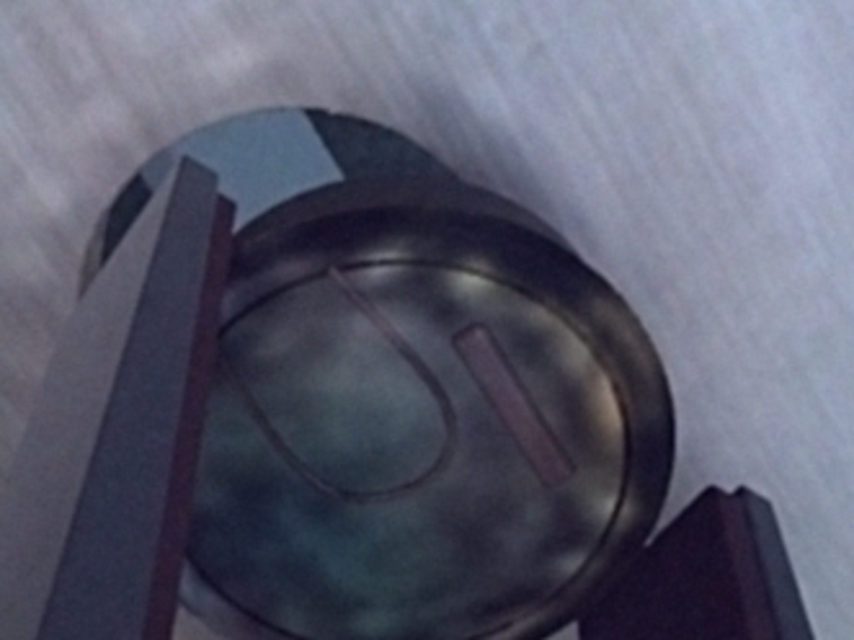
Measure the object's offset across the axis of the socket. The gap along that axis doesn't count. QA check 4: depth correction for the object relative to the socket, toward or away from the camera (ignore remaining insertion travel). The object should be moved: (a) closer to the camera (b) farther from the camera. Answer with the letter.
b
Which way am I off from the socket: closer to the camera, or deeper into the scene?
Closer to the camera.
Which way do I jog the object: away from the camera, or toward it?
away
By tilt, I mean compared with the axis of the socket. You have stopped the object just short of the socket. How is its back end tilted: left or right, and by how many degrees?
Right, 3°
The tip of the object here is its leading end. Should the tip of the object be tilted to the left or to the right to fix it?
The tip should be tilted to the right.
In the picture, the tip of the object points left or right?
left
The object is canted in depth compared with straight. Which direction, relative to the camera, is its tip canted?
Toward the camera
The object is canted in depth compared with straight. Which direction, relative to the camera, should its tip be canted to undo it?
Away from the camera
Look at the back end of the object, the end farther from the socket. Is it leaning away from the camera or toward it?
Away
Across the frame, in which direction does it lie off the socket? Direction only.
right
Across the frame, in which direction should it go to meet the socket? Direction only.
left
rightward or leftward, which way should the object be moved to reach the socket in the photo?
leftward
